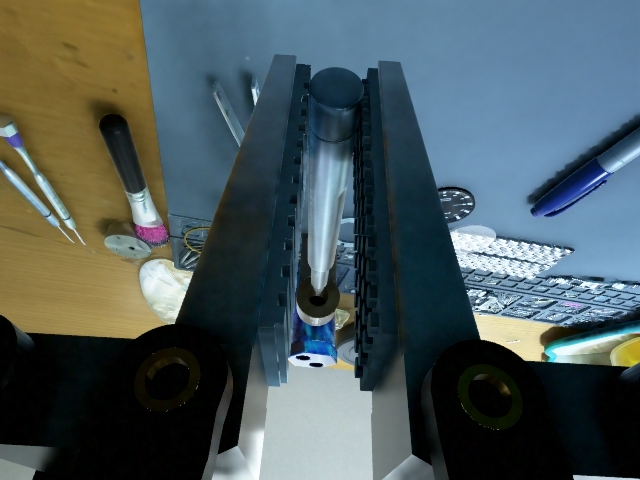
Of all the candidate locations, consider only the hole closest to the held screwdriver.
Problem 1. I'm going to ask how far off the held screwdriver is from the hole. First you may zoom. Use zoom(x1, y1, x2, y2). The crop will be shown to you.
zoom(270, 260, 370, 360)
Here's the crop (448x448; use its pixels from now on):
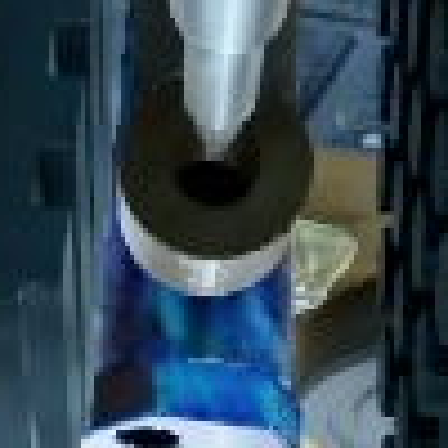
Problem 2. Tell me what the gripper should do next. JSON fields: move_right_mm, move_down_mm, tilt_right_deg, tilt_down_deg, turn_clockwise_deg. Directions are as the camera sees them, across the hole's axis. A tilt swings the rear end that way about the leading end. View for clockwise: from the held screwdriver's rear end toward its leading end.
{"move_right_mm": 0.1, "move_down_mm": 1.5, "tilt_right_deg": 1, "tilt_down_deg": 4, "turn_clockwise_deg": 0}
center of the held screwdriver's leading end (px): (215, 144)
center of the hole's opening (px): (216, 161)
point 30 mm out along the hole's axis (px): (228, 99)
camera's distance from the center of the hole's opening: 21.2 cm
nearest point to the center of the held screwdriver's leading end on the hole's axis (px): (216, 158)
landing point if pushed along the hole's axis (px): (215, 147)
